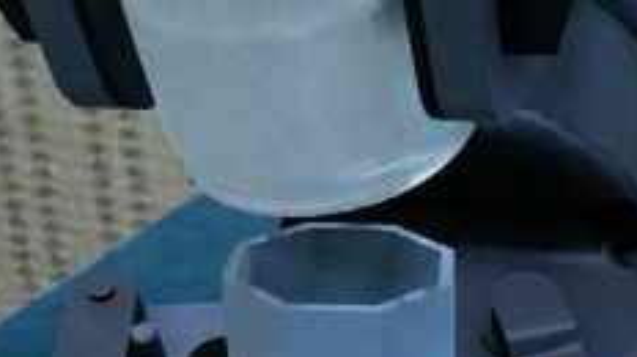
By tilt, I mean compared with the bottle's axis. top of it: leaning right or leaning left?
left
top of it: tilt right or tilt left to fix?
right
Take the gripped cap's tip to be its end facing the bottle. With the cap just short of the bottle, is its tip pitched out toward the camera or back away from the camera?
Back away from the camera
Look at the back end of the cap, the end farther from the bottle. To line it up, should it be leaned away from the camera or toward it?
Away
